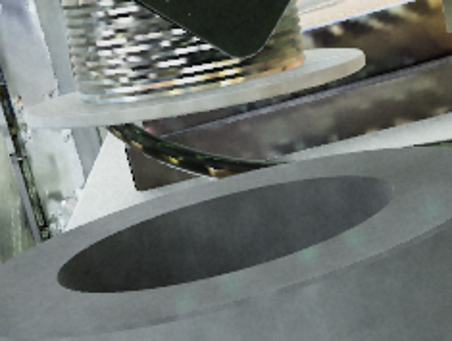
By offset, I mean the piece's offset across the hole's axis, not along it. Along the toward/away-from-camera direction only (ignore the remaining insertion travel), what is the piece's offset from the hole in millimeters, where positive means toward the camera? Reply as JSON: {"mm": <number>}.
{"mm": -5.6}

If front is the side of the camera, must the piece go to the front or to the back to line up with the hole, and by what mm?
To the front, 5.6 mm.

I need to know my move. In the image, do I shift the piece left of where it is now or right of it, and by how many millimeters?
Left of it, 1.1 mm

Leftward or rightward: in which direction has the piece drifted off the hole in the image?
Rightward

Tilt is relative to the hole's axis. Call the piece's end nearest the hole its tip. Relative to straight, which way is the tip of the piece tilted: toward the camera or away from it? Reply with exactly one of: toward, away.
toward

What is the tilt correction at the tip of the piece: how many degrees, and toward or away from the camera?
2° away from the camera

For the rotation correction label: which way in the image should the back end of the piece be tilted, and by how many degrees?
Left, 5°

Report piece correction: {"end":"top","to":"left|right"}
{"end":"top","to":"left"}
